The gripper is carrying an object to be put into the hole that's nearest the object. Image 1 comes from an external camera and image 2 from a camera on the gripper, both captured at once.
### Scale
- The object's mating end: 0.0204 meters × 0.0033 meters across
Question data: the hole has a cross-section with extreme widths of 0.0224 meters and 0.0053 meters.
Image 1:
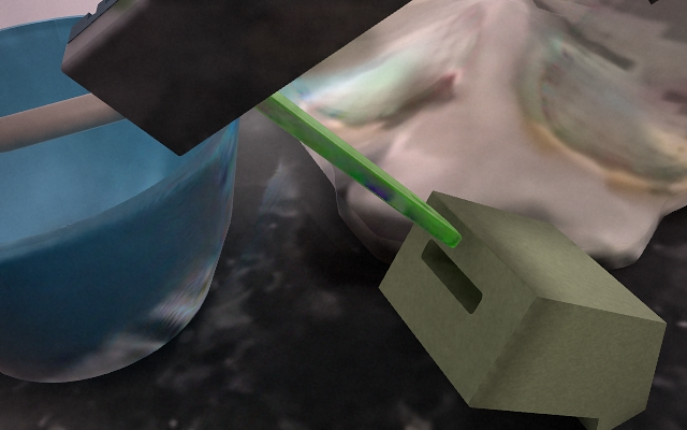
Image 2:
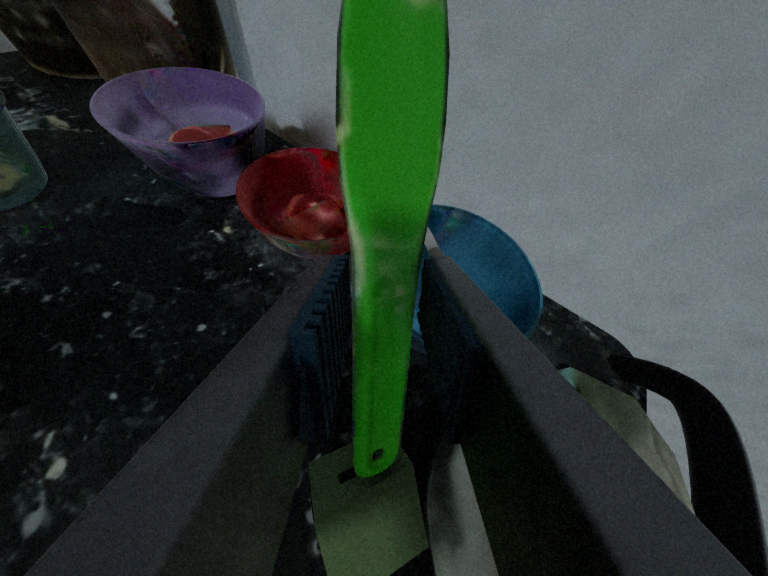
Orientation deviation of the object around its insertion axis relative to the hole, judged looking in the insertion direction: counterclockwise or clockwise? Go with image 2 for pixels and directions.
counterclockwise
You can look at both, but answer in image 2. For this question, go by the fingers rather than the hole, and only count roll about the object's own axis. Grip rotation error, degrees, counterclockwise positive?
+26.5°
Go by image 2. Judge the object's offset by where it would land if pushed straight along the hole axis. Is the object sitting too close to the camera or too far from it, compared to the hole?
Too close
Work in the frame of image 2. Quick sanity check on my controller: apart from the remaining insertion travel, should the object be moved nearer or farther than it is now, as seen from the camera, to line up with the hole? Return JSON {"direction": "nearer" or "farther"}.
{"direction": "farther"}
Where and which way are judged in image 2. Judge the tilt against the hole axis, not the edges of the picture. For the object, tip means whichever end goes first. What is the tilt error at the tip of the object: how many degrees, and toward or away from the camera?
14.4° away from the camera
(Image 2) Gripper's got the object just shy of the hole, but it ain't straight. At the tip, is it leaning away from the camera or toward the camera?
Away
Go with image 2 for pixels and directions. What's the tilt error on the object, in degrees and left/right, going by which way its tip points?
9.6° left
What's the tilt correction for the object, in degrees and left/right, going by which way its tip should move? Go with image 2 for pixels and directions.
9.6° right
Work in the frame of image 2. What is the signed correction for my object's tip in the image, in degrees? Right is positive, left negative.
9.6°
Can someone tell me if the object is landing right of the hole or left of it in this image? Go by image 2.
It's landing right of it.
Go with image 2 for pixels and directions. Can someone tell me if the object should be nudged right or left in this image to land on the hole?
It should be nudged left.
